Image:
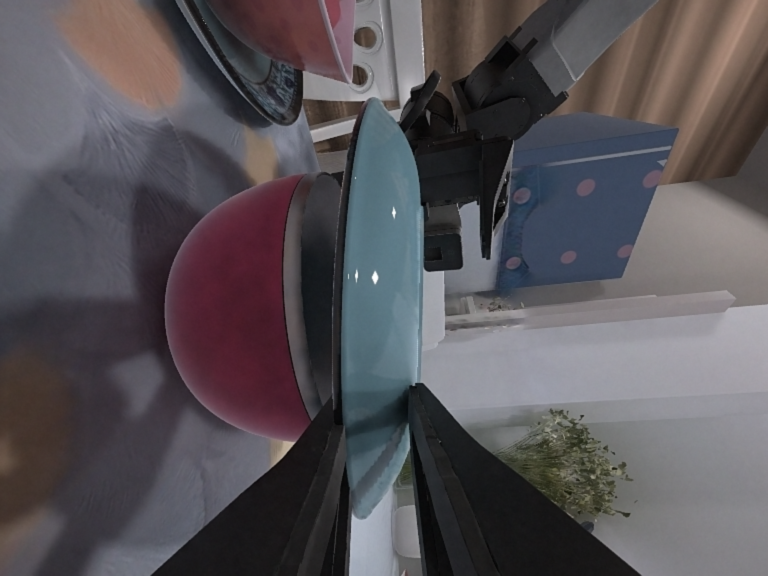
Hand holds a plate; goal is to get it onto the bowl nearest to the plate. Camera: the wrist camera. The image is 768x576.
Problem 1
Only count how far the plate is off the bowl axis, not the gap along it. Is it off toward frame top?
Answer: No
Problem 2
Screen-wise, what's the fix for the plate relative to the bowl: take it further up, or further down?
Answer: Take it further up on the screen.
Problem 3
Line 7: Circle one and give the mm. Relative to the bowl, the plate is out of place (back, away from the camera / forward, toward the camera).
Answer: Back, away from the camera, 10.6 mm
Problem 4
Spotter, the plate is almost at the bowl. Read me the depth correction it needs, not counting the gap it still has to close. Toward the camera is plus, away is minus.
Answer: +10.6 mm
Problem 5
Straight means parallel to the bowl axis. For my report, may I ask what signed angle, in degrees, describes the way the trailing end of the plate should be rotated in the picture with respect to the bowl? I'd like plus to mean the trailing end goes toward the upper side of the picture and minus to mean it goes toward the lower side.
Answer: +7°
